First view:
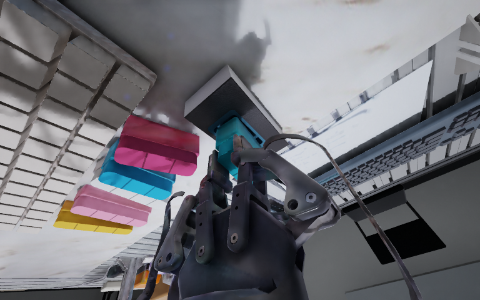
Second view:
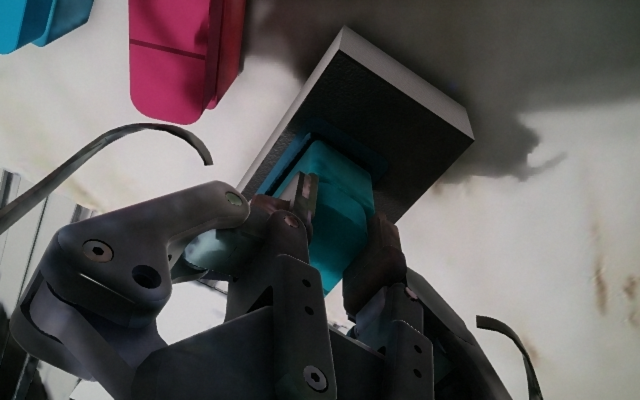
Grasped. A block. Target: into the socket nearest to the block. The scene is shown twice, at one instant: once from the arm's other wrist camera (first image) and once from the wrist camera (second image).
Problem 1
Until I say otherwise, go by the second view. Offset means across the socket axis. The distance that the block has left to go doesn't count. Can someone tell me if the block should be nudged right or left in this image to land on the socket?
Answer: It should be nudged left.
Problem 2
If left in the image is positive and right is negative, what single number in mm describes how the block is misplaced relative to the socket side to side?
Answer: -0.8 mm
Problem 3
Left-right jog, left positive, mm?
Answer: 0.8 mm
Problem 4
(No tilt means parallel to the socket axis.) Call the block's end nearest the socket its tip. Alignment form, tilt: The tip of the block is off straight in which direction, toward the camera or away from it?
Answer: The tip is off straight by 10° away from the camera.
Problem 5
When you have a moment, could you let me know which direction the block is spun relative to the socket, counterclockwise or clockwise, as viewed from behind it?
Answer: Clockwise
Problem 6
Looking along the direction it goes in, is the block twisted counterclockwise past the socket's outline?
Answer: No.
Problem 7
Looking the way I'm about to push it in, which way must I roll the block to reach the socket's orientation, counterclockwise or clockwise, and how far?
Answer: Counterclockwise, 3°.
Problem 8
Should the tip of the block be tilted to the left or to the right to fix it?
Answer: The tip should be tilted to the right.
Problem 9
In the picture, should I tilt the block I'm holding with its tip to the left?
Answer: No
